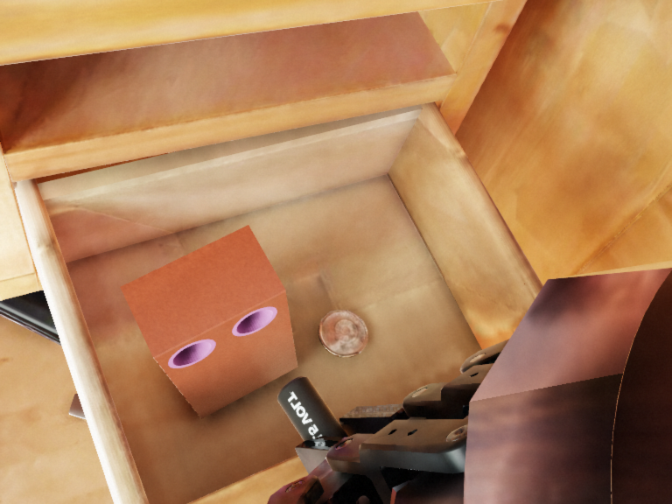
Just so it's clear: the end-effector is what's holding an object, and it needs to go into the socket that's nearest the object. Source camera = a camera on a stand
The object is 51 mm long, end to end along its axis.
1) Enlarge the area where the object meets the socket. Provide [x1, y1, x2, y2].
[210, 310, 390, 490]
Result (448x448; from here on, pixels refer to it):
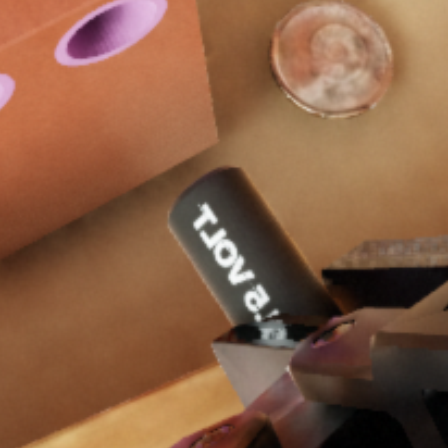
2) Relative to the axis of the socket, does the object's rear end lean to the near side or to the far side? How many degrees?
near side, 2°
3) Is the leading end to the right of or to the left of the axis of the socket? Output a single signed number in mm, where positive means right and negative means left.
0
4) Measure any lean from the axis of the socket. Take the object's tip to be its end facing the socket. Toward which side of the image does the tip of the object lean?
Left
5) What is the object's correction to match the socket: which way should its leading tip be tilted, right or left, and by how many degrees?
Right, 6 degrees
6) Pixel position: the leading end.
(201, 191)
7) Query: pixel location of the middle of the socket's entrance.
(111, 29)
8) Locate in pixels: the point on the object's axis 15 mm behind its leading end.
(266, 283)
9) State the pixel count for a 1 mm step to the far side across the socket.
2.5
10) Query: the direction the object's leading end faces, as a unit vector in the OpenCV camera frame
[-0.58, -0.72, 0.37]
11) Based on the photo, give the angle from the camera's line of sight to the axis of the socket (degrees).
70°
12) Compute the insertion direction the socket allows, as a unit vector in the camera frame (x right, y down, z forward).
[-0.49, -0.79, 0.36]
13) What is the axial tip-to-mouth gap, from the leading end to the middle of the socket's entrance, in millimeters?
26 mm
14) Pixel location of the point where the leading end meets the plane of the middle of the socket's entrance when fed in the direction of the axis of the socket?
(113, 28)
